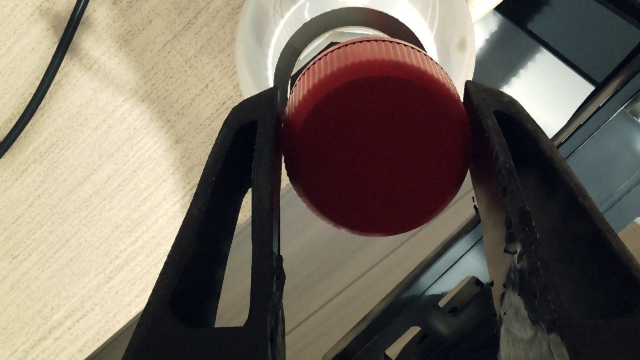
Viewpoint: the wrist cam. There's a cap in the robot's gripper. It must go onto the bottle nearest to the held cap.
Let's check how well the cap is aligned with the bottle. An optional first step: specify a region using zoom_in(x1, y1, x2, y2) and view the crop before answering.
zoom_in(200, 0, 490, 290)
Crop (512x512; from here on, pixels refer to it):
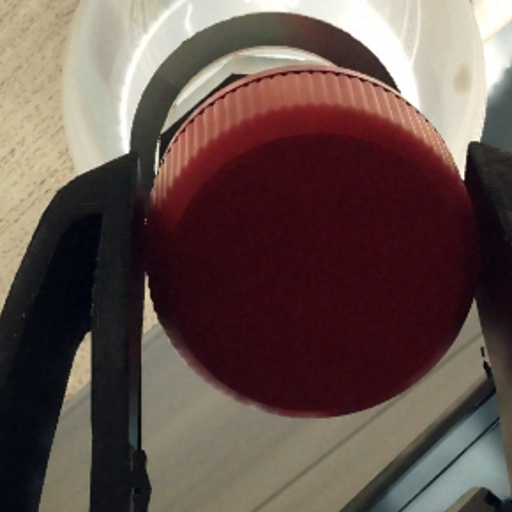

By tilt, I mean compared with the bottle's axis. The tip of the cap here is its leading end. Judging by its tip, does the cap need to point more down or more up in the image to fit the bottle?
down

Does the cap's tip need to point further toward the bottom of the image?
Yes

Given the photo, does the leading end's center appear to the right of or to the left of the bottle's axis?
right

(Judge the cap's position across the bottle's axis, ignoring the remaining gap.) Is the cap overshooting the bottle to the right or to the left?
right

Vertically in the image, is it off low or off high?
Low

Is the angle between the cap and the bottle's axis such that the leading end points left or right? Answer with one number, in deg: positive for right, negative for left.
-2

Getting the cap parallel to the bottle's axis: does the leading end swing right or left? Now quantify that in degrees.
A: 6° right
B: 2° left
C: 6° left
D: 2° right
D

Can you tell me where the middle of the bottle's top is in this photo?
(270, 190)

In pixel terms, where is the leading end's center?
(304, 217)

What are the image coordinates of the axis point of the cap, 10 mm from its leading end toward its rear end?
(310, 251)

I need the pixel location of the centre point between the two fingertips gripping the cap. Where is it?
(305, 196)

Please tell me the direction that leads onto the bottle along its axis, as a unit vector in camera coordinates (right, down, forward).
[0.05, -0.34, 0.94]

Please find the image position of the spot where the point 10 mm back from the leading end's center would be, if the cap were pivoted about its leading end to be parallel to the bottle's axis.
(306, 245)

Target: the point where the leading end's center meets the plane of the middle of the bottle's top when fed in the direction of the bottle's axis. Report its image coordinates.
(303, 200)

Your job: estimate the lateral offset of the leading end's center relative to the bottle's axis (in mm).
3.6 mm
